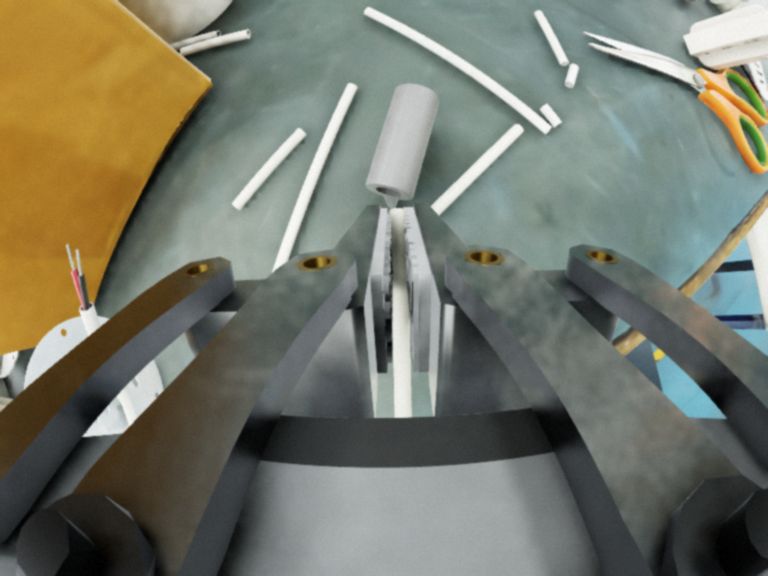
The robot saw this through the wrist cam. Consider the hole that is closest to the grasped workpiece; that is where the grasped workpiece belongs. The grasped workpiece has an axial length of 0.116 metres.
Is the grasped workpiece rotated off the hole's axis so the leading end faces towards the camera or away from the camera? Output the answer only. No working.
away
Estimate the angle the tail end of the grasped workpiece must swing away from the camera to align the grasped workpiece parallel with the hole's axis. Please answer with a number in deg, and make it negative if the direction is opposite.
+10
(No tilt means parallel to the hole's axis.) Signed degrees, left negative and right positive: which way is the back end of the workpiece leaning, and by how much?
+16°
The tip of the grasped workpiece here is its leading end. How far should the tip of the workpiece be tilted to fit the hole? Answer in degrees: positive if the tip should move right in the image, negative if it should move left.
+16°
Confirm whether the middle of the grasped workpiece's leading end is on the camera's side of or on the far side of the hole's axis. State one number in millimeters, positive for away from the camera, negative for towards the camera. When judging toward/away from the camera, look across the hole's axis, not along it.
-6.6
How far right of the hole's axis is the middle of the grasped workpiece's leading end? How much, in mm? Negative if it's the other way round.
+4.4
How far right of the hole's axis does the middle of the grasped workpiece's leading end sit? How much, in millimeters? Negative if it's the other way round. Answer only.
+4.4
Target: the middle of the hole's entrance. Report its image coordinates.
(388, 192)
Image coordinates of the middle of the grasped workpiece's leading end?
(397, 210)
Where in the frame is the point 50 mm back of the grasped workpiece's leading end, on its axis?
(402, 365)
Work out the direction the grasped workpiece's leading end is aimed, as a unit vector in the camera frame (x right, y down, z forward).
[-0.03, -0.99, 0.11]
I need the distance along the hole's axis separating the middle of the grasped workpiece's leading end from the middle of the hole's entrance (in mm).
6.9 mm
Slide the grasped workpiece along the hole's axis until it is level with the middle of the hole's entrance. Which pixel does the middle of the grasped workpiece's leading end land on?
(402, 191)
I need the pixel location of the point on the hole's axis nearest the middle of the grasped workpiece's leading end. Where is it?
(383, 210)
